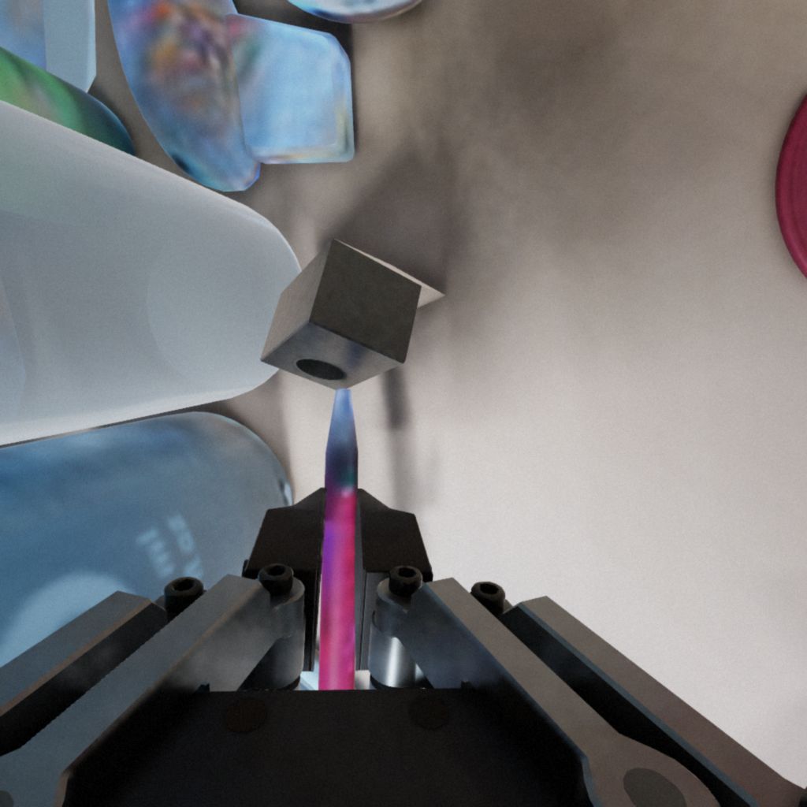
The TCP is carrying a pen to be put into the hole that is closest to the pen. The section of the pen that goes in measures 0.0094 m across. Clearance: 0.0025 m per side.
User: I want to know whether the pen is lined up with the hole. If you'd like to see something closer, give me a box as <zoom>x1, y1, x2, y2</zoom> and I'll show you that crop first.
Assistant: <zoom>240, 310, 450, 520</zoom>
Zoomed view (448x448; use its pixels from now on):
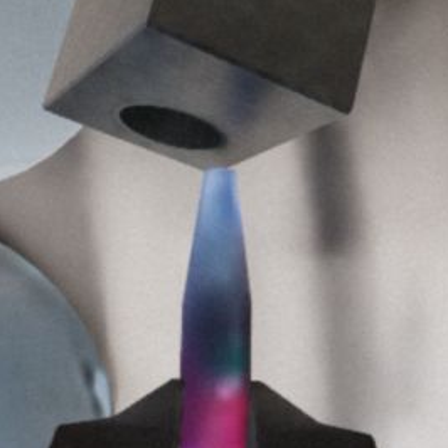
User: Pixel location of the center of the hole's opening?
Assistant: (170, 128)
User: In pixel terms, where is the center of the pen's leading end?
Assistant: (220, 170)
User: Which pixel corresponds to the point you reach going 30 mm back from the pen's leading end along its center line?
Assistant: (214, 389)
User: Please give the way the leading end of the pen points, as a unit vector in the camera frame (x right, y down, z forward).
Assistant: [0.01, -0.99, 0.12]
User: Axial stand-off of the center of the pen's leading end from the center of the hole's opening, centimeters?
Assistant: 0.4 cm
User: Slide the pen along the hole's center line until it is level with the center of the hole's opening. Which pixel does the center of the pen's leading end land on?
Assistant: (226, 145)
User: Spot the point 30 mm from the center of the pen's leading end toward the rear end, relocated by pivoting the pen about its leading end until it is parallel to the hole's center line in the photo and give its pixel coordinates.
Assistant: (165, 382)
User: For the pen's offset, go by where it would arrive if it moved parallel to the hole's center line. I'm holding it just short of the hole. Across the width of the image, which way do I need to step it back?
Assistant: To the left.
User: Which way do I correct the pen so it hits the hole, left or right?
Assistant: left
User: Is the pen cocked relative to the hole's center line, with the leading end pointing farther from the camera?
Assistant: no
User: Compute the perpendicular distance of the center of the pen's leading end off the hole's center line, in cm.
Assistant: 0.8 cm
